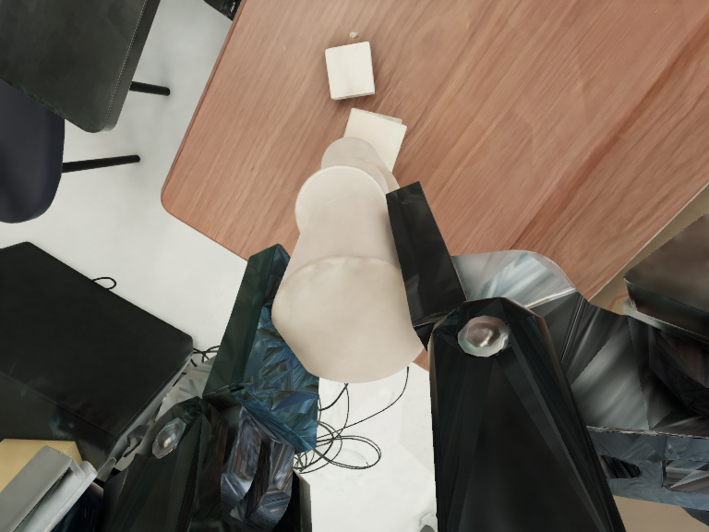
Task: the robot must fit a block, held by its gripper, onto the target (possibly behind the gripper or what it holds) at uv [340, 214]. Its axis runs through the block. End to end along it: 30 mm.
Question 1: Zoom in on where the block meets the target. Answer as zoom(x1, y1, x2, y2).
zoom(250, 80, 530, 360)
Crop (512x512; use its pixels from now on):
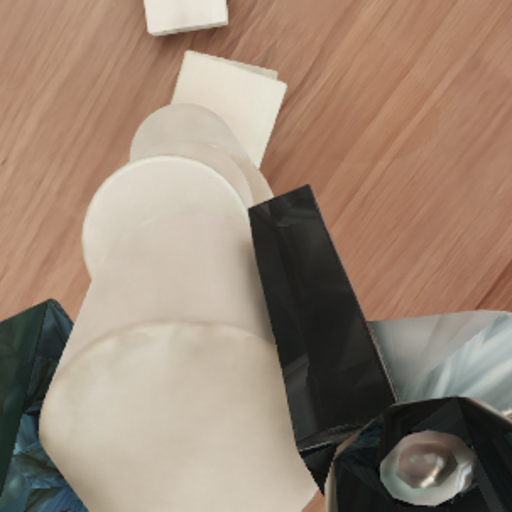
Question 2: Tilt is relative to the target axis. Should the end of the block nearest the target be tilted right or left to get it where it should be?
right
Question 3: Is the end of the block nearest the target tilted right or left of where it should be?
left
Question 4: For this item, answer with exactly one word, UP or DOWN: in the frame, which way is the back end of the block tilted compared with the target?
DOWN
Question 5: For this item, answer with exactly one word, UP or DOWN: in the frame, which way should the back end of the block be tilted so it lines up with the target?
UP
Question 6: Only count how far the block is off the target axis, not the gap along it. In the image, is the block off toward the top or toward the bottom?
Bottom
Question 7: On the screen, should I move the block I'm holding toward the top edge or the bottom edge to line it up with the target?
top
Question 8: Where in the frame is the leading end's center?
x=195, y=310
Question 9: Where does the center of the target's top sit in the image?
x=165, y=245
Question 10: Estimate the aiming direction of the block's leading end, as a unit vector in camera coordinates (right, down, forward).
[0.04, -0.49, 0.87]
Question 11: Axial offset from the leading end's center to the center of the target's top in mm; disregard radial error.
Hard to tell from nearly end-on: roughly 14 to 26 mm. A side view would settle it.
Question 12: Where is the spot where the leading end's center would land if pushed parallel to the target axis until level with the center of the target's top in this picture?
x=206, y=270
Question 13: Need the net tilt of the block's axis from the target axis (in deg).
9
